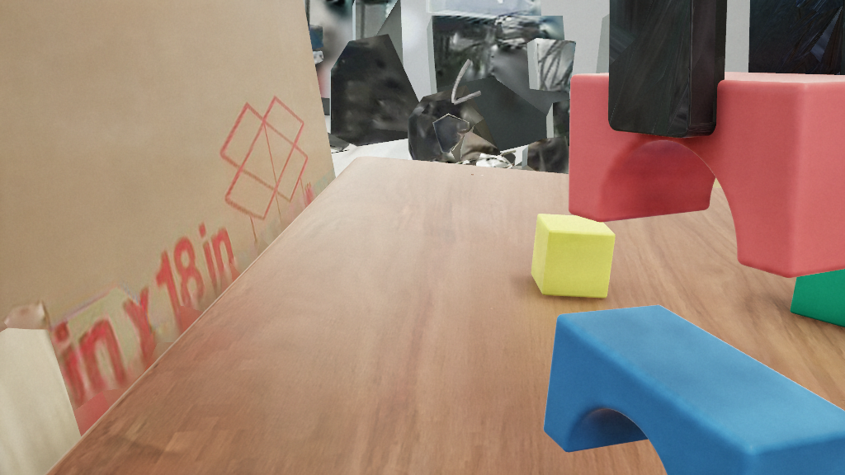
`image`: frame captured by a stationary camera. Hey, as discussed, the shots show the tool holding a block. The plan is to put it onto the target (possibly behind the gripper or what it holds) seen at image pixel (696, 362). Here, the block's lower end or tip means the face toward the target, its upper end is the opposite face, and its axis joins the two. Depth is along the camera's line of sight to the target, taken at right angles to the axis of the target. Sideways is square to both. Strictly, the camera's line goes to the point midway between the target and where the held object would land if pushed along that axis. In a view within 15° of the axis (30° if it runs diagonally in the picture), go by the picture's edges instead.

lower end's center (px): (720, 233)
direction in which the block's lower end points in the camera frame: [0.02, 0.98, 0.22]
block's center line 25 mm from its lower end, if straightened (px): (743, 101)
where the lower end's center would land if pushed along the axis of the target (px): (697, 361)

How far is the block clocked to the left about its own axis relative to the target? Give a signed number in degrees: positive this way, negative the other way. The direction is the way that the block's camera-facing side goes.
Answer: -2

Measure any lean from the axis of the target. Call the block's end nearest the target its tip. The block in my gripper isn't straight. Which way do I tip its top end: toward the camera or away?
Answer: Toward the camera.

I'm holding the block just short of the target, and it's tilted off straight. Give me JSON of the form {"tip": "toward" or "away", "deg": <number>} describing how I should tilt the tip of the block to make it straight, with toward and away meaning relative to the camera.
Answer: {"tip": "away", "deg": 2}

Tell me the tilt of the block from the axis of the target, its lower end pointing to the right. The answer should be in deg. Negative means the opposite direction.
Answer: 6

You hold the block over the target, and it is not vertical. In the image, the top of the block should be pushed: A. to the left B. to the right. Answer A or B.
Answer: B

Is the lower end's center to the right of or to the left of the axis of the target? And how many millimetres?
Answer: right, 0.3 mm

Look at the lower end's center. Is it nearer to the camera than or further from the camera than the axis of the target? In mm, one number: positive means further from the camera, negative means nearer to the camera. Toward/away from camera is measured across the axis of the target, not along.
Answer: 0.8
